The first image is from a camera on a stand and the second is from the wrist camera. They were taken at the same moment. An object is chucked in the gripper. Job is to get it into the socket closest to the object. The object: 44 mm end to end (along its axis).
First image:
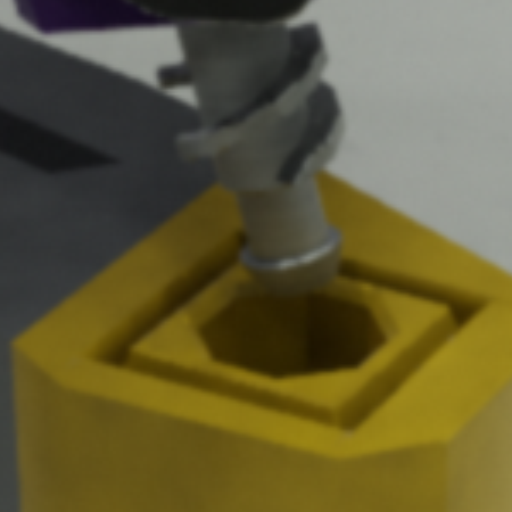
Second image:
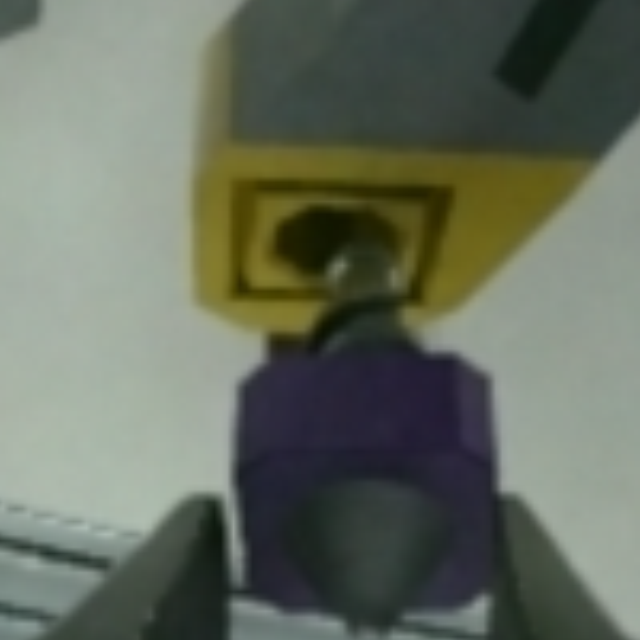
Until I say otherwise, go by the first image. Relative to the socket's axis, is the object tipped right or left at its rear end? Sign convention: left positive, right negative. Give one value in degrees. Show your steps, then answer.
Leading end at (300, 282)
10 mm back along its center line: (264, 149)
If it were straight, that would be at (299, 152)
The difference has a component of 35.0 px left
At about 15.22 px/mm, that's 35.0 / 15.22 = 2.3 mm
Its rear end leans asin(2.3 / 10) = 13° that way, so its leading end points right
Answer: 13

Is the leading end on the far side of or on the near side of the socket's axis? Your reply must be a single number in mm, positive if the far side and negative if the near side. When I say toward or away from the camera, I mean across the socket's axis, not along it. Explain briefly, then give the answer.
The first image: leading end at (300, 282), socket at (293, 325)
The second image: leading end at (363, 259), socket at (335, 247)
Let g be the gap along the axis, d the offset away from the first image's camera, and s the offset to the right in the first image
s ≈ 0.6 mm
In the first image it looks 2.9 mm out along the axis: 0.87 g + 0.5 d = 2.9
In the second image it looks 2.7 mm across the axis (right is positive): 0.91 d + 0.42 s = 2.7
Solving: g = 1.8 mm, d = 2.7 mm
Answer: 2.7

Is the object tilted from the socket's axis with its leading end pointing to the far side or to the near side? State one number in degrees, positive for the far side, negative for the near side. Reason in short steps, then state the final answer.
If it were straight, the object would be seen about 61° from end-on
It's seen about 67° from end-on
Its rear end leans 67 - 61 = 6° to the far side, so its leading end points to the near side
Answer: -6

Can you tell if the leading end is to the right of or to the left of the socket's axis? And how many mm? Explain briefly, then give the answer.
Leading end at (300, 282), socket at (293, 325)
Gap along the axis ≈ 1.8 mm
Pushed straight in, it lands at (301, 305)
Its miss has a component of 8.4 px right
Scale that way ≈ 14.93 px/mm
Offset = 8.4 / 14.93 = 0.6 mm
Answer: Right, 0.6 mm

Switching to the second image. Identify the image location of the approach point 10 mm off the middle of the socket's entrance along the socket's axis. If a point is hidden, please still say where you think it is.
(336, 336)

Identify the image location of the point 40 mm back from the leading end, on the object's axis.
(369, 595)

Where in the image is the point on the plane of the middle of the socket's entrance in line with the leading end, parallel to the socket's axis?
(363, 243)

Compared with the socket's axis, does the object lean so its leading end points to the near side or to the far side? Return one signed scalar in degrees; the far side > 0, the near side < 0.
14

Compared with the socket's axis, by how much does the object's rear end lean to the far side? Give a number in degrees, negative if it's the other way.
-14
